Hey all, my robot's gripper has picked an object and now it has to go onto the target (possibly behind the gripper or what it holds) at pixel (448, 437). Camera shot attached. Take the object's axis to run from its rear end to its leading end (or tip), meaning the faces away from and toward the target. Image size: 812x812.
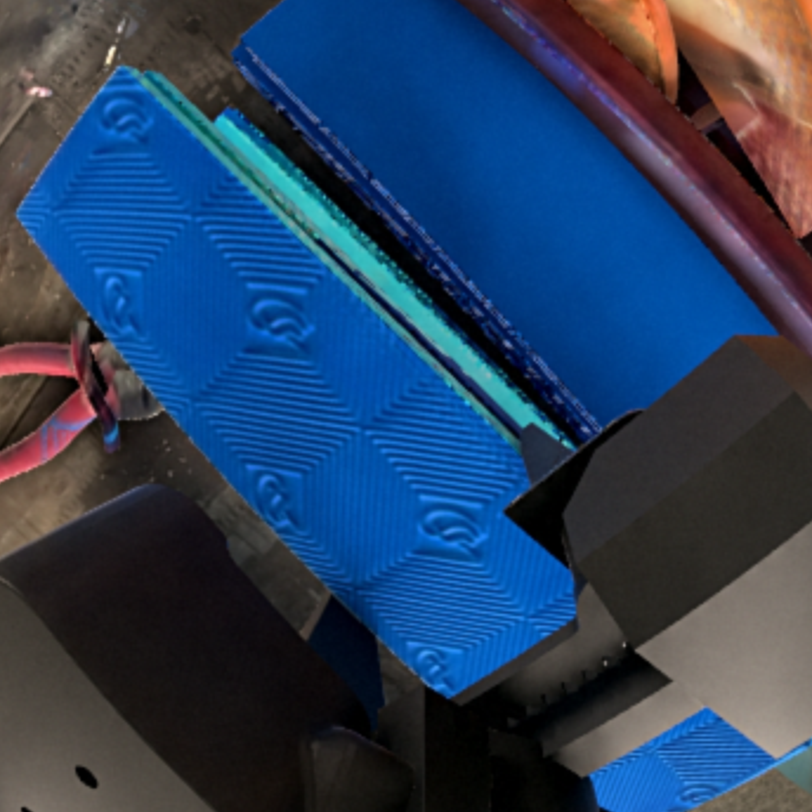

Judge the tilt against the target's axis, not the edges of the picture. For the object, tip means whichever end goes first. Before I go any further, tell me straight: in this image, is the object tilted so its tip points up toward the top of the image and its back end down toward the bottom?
Yes
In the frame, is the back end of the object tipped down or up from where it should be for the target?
down
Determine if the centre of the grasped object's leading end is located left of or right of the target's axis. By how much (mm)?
Left, 5.5 mm
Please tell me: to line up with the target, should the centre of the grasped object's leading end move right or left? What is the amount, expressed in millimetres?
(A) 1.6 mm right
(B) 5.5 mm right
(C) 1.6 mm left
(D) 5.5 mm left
B
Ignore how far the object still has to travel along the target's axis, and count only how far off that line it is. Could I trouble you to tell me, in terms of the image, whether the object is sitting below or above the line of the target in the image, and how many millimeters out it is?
Below, 1.7 mm
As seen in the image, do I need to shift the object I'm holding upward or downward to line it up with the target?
upward
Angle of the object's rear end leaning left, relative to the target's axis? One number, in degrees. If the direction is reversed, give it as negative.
11
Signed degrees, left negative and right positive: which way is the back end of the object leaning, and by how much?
-11°
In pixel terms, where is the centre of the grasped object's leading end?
(437, 479)
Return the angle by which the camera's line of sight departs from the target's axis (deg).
12 degrees
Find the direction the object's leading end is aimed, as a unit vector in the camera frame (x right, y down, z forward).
[0.12, -0.29, 0.95]
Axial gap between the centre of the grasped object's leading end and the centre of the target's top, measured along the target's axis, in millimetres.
Can't tell exactly when looking along the axis: about 36 to 62 mm. A look from the side would help.
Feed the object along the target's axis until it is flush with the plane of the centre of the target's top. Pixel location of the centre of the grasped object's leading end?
(433, 442)
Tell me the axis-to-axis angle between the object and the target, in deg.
14 degrees
